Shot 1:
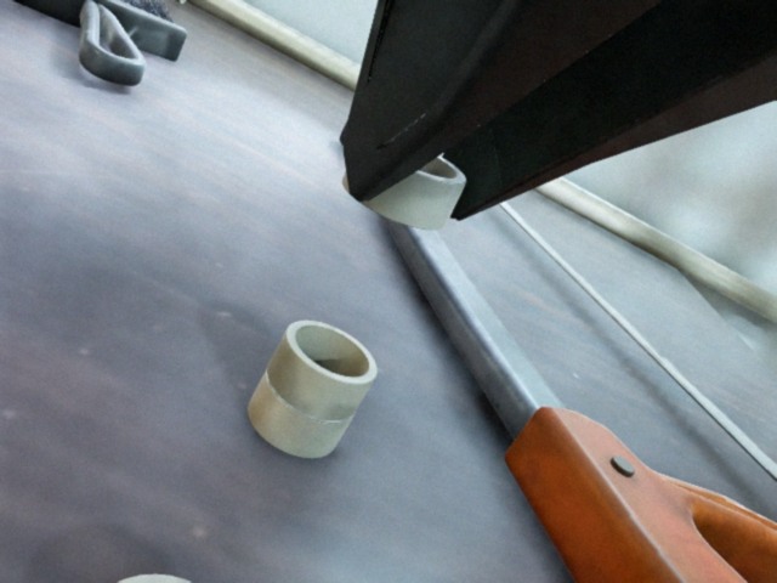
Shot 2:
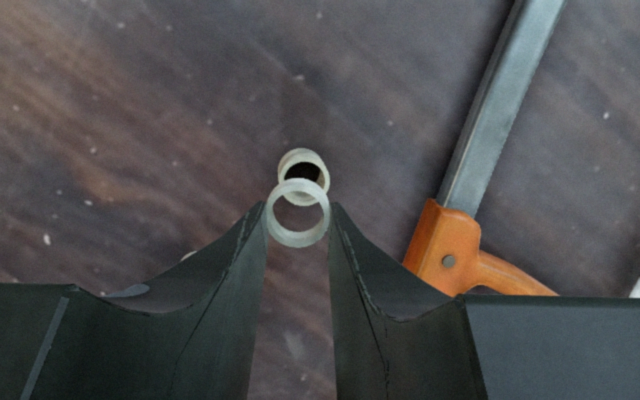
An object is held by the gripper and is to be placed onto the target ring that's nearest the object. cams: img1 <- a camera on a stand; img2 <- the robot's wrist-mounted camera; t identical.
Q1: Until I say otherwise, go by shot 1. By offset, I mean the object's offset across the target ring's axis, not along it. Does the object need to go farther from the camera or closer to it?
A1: Farther from the camera, by 2.6 mm.
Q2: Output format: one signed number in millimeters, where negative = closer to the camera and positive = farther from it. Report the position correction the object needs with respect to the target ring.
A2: 2.6
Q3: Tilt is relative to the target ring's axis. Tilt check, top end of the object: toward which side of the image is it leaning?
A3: Left
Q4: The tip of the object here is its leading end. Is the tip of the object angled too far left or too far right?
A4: Too far right
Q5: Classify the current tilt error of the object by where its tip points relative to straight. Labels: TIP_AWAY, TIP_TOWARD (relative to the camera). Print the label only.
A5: TIP_AWAY
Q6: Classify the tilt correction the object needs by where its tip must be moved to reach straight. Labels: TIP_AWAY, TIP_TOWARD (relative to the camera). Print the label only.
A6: TIP_TOWARD
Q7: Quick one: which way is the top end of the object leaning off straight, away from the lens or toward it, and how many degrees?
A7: Toward the lens, 2°
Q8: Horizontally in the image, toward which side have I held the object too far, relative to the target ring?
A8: The left.
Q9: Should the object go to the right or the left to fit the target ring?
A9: It should go to the right.
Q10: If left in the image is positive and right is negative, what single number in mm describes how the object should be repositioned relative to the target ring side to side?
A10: -3.5 mm
